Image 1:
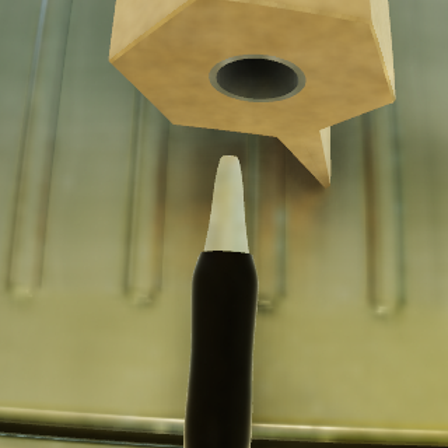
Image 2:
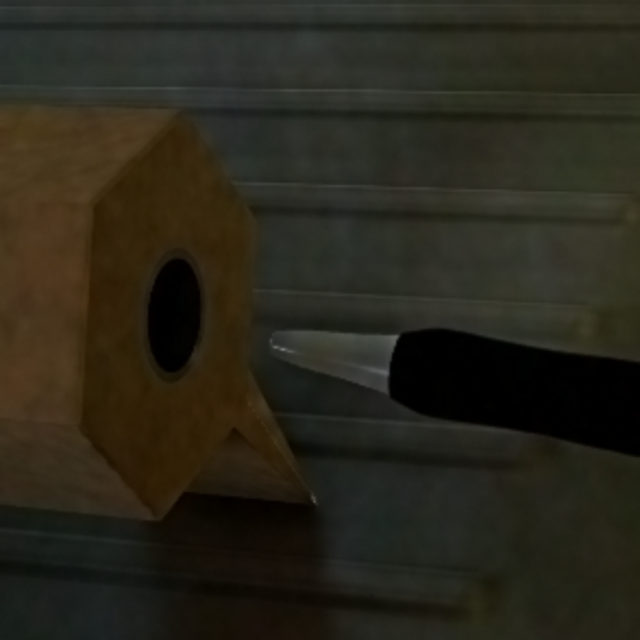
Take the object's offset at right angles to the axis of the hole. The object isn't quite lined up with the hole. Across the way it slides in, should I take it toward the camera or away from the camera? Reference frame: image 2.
away
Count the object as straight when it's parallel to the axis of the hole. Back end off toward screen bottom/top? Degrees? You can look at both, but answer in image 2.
Toward screen bottom, 6°
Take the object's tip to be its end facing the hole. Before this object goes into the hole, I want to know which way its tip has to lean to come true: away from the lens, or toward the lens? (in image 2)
Away from the lens
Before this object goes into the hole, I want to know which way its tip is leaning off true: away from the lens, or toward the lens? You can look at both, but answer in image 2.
Toward the lens
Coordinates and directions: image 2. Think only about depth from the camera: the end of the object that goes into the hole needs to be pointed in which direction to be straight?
Away from the camera
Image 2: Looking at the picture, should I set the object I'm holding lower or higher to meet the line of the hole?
higher
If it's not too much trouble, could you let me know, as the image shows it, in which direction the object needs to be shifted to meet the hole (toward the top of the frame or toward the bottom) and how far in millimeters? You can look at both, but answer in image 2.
Toward the top of the frame, 2.5 mm
